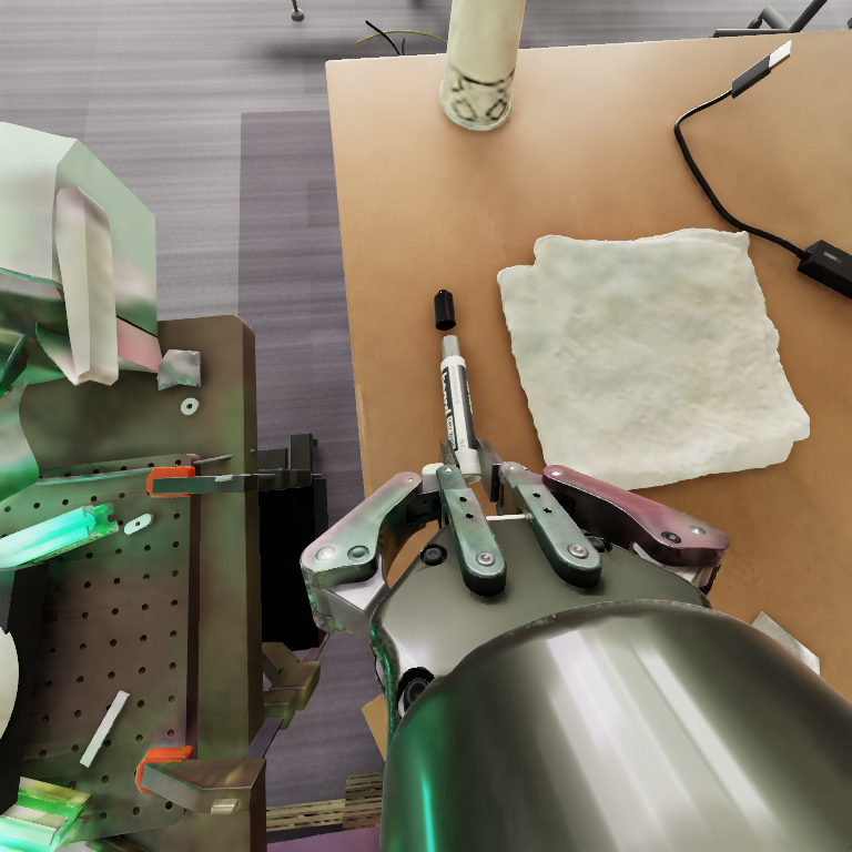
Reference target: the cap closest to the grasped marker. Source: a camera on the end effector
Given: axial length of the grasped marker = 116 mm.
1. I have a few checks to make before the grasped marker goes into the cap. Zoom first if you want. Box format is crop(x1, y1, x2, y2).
crop(390, 300, 510, 420)
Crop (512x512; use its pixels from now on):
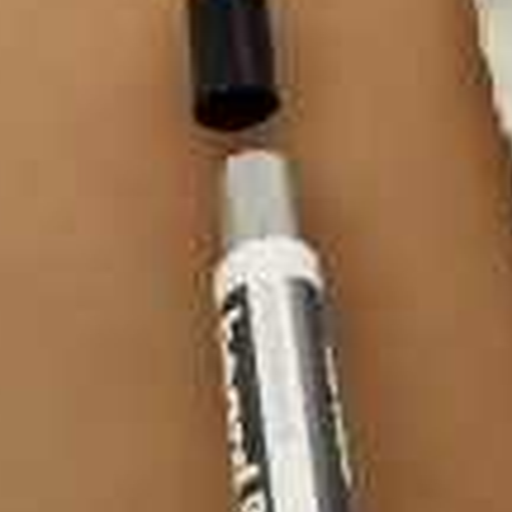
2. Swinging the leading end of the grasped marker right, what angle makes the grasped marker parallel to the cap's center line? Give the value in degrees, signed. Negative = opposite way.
1
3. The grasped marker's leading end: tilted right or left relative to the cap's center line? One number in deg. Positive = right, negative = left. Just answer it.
-1
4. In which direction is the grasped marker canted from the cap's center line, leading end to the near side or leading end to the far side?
Far side
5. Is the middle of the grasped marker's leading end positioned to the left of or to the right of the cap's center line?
Right
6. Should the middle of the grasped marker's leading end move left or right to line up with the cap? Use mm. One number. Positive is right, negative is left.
-2
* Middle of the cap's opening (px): (236, 108)
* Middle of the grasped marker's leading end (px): (253, 176)
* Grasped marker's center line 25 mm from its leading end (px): (266, 275)
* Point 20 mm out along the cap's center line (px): (245, 205)
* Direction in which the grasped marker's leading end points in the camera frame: [-0.05, -0.86, 0.50]
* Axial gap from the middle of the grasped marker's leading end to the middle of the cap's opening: 14 mm
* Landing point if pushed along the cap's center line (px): (247, 107)
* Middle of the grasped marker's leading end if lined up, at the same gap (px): (242, 177)
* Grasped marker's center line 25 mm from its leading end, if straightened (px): (265, 301)
